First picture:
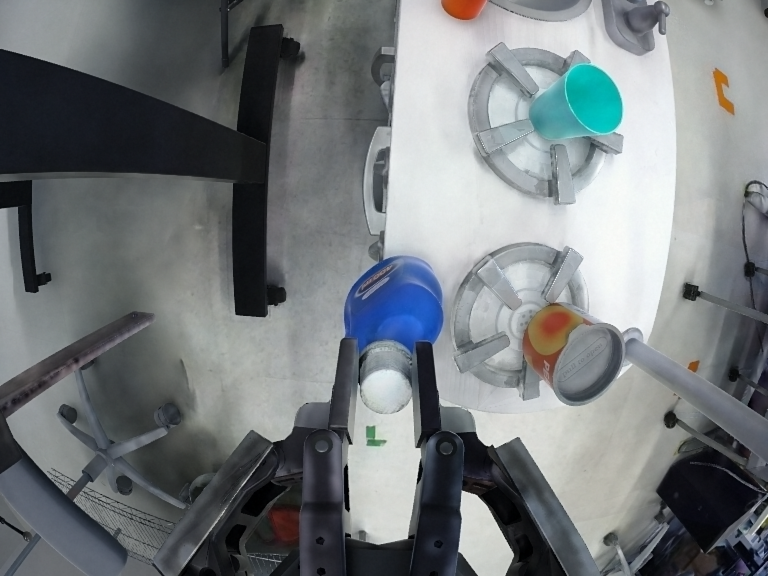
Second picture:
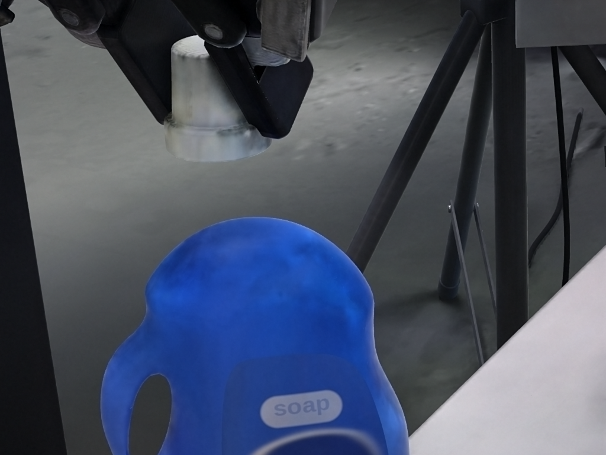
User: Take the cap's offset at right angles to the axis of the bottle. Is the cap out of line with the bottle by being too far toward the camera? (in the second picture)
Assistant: No

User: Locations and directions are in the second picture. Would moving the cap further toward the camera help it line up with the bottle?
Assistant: Yes

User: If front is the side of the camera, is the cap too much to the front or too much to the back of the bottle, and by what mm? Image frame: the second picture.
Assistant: Too much to the back, 3.0 mm.

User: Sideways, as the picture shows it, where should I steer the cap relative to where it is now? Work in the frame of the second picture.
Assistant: Further right

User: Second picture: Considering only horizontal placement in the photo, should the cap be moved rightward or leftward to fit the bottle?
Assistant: It should be moved rightward.

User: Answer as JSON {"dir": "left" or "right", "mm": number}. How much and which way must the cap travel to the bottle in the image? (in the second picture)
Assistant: {"dir": "right", "mm": 4.0}

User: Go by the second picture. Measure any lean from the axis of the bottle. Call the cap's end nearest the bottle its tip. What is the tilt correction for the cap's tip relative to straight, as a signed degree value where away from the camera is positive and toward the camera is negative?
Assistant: +4°

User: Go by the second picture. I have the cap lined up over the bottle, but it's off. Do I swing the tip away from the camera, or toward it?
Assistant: Away from the camera.

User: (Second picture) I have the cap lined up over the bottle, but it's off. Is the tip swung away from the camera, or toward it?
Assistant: Toward the camera.
